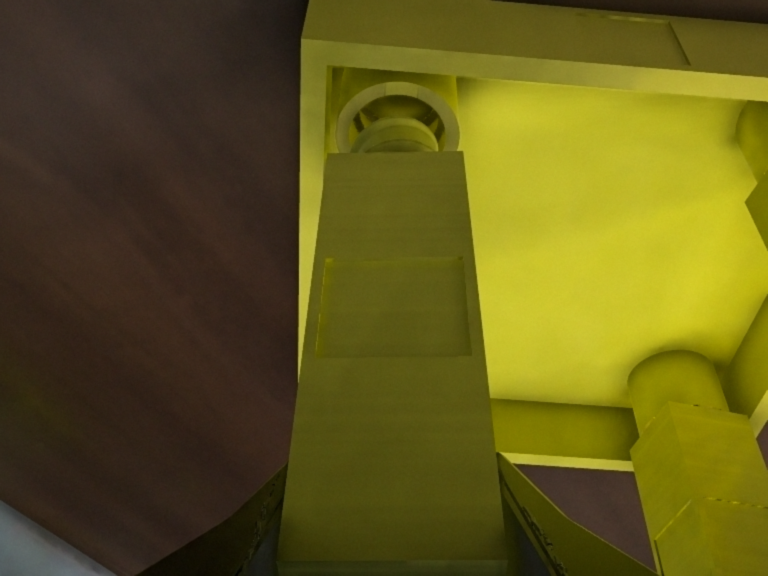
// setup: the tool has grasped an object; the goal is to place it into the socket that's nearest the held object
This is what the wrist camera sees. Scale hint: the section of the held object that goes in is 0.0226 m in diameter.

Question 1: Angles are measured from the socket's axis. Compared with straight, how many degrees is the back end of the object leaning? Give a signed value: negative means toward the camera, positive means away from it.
-2°
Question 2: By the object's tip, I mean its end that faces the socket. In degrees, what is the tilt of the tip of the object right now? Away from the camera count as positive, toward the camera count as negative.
+2°
